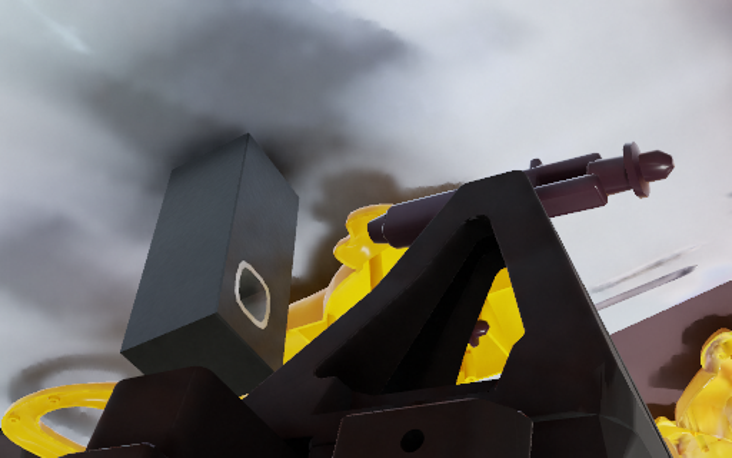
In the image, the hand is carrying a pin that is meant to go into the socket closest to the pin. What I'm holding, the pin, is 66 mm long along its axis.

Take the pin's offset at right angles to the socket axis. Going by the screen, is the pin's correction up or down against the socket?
The correction is down on the screen.
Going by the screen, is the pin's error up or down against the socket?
The error is up on the screen.
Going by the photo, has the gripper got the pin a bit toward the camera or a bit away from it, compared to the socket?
A bit toward the camera, 3.5 mm.
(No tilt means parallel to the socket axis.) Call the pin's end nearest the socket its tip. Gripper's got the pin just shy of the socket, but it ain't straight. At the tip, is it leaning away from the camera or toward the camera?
Away
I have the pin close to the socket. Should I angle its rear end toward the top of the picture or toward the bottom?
Top
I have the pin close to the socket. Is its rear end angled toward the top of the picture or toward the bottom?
Bottom
